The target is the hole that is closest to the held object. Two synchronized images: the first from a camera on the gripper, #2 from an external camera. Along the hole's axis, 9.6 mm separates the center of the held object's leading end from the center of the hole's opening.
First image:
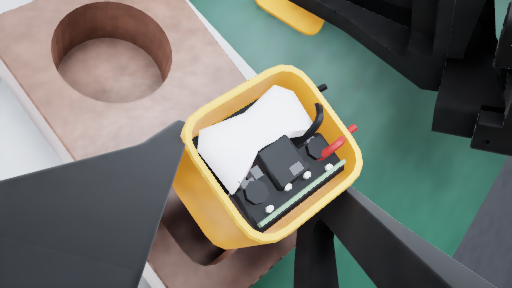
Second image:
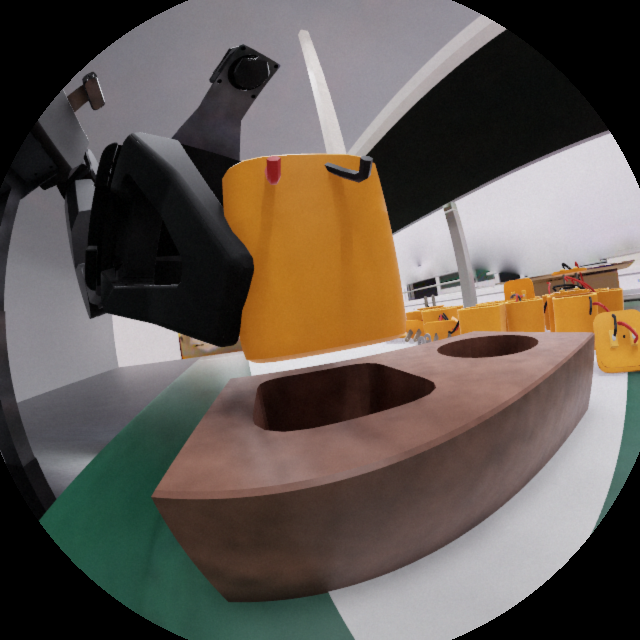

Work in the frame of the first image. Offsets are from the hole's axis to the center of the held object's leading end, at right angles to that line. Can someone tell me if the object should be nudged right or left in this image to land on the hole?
It should be nudged left.
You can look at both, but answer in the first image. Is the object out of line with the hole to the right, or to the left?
right
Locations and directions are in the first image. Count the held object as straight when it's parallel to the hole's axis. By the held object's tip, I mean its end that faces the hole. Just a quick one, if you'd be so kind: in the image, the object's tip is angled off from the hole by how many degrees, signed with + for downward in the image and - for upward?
-2°
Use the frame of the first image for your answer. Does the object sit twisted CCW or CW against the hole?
It sits twisted 2° CW.
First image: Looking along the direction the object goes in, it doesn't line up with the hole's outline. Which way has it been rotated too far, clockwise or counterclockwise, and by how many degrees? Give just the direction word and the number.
clockwise 2
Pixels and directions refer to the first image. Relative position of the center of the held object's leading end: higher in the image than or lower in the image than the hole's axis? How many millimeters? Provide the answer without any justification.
Lower, 0.4 mm
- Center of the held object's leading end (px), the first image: x=235, y=182
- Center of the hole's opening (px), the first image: x=217, y=188
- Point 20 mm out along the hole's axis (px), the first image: x=236, y=169
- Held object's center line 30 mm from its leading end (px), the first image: x=272, y=152
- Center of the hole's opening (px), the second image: x=333, y=386
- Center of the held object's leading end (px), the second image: x=320, y=347
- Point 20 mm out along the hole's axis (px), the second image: x=321, y=297
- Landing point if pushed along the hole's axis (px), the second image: x=326, y=390
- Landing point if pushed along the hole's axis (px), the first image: x=226, y=190
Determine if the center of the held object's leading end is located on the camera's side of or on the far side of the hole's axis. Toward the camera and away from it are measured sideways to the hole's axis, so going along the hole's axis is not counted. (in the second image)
Camera's side
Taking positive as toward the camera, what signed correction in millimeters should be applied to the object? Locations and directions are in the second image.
-2.4 mm
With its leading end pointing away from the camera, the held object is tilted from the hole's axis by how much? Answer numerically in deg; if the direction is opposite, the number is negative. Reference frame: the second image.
-2
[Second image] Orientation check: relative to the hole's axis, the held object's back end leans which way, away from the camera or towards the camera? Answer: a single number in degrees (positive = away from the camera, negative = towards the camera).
2
